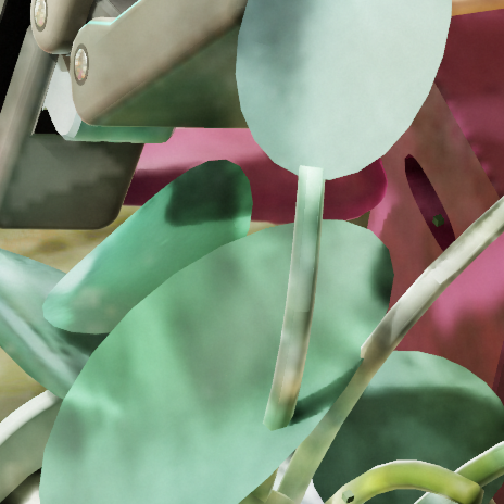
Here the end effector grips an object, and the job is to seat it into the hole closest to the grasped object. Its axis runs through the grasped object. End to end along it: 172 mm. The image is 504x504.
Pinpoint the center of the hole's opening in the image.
(430, 205)
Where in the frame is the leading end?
(385, 170)
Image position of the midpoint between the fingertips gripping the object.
(33, 179)
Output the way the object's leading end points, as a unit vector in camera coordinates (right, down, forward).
[0.95, -0.04, 0.31]
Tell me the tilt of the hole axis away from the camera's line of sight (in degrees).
69°
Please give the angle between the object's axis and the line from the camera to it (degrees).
71°
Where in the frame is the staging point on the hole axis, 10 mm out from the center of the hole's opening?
(374, 215)
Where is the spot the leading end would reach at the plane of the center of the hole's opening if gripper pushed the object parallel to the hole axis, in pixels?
(434, 162)
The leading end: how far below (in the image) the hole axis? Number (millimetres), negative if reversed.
-7.1
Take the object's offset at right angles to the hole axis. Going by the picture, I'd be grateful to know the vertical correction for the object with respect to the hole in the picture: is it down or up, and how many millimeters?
Down, 7.1 mm
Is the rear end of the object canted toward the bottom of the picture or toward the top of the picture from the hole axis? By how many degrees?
Up, 7°
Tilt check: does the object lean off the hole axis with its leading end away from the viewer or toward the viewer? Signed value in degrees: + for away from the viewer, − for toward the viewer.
-1
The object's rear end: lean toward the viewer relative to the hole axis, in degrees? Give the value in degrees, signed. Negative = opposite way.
-1
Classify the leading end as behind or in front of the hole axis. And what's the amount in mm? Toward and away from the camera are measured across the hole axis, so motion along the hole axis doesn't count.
In front, 5.2 mm
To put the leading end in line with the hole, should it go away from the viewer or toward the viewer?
Away
